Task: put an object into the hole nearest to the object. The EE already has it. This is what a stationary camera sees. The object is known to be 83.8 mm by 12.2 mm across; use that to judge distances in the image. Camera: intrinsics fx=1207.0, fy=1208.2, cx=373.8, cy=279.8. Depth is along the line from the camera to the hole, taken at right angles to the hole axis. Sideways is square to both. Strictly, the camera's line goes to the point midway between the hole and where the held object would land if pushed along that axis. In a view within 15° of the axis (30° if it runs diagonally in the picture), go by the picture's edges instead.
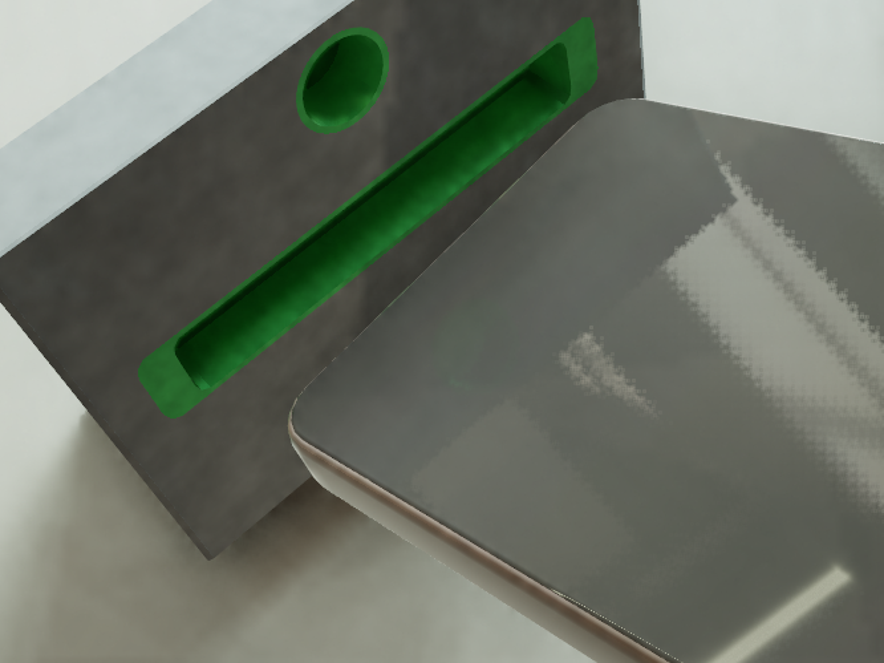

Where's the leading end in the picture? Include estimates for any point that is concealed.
(459, 268)
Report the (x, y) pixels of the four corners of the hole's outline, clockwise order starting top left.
(169, 345), (564, 36), (572, 98), (201, 395)
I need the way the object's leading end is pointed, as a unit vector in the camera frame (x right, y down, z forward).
[-0.63, -0.26, 0.74]
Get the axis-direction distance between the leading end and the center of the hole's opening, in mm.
18.4
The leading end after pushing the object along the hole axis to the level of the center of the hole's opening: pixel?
(388, 211)
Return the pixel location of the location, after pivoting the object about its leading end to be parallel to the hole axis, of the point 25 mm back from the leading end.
(568, 357)
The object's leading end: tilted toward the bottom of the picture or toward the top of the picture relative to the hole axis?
down
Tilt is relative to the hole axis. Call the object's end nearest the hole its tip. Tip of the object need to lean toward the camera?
Yes
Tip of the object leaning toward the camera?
No
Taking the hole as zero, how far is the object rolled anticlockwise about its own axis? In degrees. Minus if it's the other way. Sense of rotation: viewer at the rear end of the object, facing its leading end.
-1
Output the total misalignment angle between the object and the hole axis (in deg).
19
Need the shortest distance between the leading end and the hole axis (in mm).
0.3
